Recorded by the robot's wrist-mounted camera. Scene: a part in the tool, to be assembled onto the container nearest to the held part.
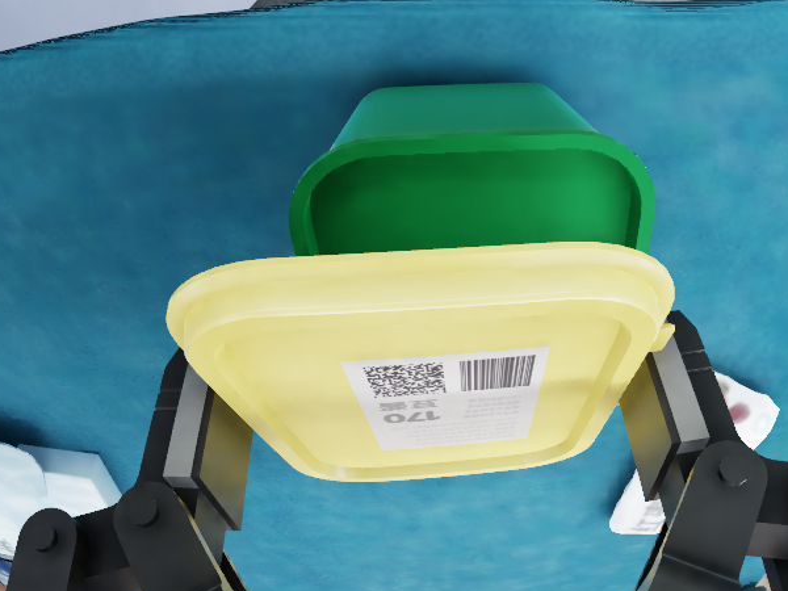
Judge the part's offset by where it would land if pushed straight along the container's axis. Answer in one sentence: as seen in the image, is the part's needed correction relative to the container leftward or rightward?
Its needed correction is rightward.
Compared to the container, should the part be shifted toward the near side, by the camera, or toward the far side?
Toward the far side, 6.6 mm.
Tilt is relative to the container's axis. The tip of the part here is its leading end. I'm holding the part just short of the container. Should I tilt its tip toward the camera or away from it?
Away from the camera.
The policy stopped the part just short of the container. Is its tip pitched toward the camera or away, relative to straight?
Its tip is pitched toward the camera.
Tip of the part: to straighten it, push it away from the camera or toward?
Away
